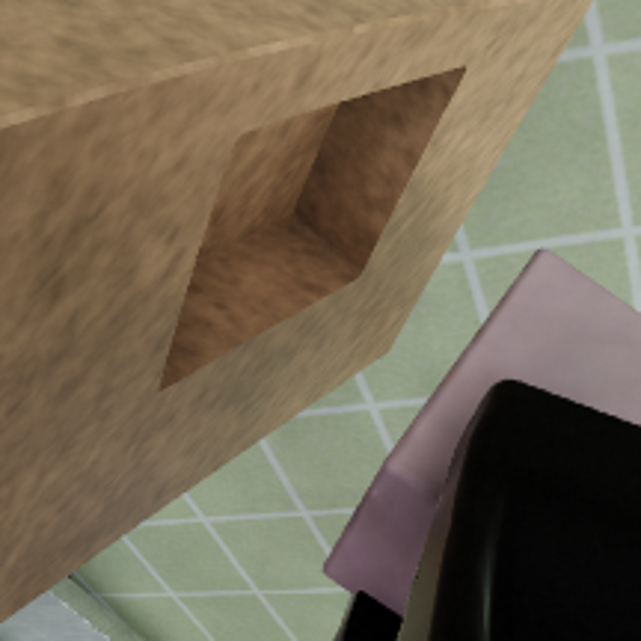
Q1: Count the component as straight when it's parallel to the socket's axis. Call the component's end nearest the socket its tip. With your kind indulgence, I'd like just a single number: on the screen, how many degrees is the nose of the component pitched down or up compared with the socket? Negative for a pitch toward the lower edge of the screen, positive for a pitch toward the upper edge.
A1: -8°

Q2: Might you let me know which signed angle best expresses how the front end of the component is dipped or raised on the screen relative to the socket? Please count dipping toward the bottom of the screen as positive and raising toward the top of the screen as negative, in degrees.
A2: +8°

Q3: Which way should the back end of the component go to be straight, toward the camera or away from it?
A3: Toward the camera, by 8°.

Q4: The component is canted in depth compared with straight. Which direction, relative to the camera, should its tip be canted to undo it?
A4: Away from the camera

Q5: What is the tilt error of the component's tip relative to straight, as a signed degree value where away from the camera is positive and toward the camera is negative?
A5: -8°

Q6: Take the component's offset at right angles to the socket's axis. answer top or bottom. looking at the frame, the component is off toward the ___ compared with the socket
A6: bottom

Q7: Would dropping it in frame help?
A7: No

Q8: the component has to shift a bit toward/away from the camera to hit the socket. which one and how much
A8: toward, 5.2 mm

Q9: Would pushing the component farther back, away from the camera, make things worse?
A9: Yes

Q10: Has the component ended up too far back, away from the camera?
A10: Yes
